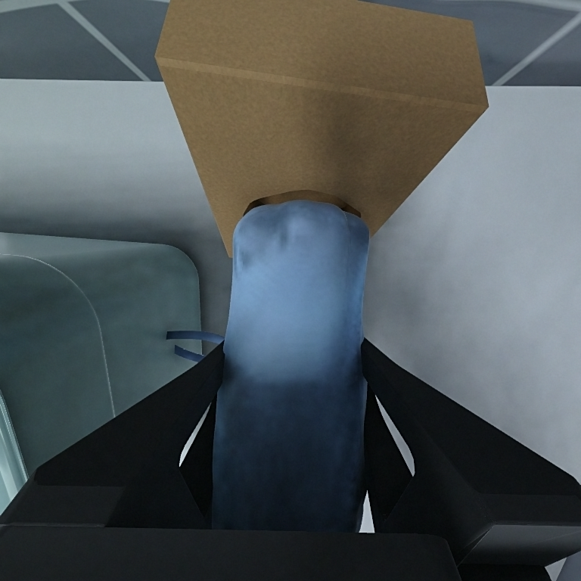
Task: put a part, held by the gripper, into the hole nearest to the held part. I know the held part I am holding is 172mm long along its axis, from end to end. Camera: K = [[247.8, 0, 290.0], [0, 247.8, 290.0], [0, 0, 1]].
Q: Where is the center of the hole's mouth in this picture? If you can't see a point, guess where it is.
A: [301, 224]

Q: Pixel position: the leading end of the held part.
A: [301, 216]

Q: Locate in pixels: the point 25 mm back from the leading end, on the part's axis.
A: [298, 274]

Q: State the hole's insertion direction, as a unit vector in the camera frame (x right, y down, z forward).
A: [0.06, -0.96, 0.26]

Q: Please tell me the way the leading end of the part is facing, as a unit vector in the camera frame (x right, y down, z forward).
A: [0.04, -1.00, 0.08]

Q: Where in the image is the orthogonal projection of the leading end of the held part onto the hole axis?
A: [300, 235]

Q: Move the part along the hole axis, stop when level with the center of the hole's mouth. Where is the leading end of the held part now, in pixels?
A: [301, 203]

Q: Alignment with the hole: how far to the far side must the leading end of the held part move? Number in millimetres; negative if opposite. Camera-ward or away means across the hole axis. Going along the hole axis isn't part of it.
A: 17

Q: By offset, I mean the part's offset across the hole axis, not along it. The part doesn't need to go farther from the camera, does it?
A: Yes, it does.

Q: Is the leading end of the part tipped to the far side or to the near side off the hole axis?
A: near side

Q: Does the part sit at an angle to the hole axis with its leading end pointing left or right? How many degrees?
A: 0.6° left

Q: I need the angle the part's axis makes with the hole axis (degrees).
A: 10.2
